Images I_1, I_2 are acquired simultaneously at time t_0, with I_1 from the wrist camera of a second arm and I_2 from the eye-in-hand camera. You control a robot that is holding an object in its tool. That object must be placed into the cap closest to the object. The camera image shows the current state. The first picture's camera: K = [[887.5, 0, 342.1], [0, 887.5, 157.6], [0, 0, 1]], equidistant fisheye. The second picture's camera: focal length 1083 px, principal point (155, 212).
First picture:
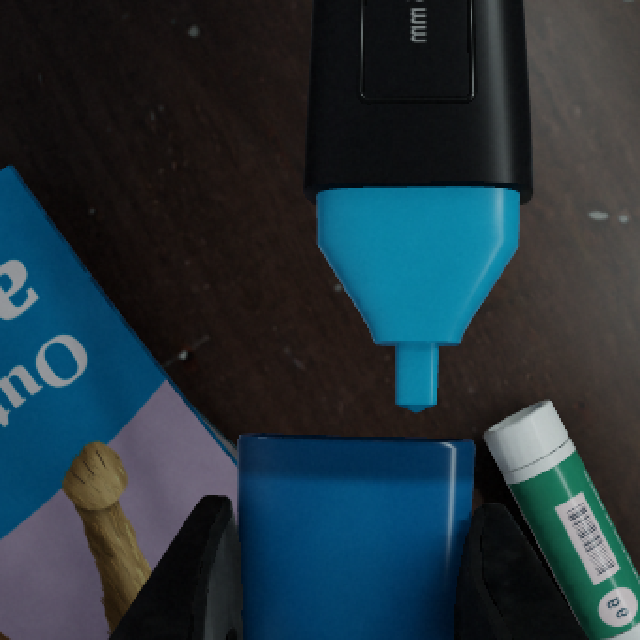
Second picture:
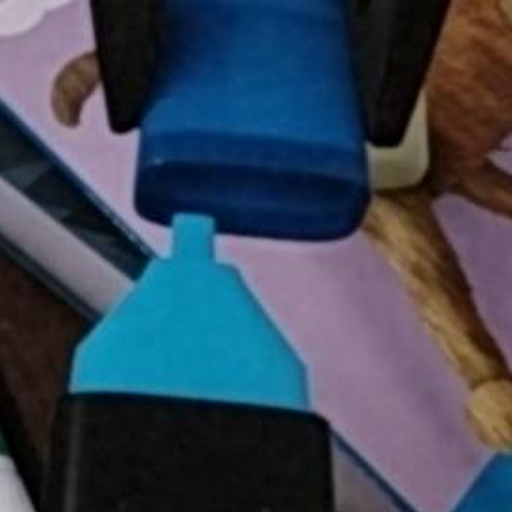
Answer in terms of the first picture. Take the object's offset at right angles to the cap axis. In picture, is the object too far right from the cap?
Yes
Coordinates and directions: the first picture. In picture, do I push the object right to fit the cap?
No
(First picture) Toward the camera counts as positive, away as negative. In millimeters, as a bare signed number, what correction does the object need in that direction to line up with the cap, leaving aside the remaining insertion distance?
-1
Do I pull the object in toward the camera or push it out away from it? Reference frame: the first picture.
Push it out away from the camera, 1 mm.
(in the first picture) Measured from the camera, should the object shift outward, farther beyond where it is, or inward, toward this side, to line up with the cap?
Outward
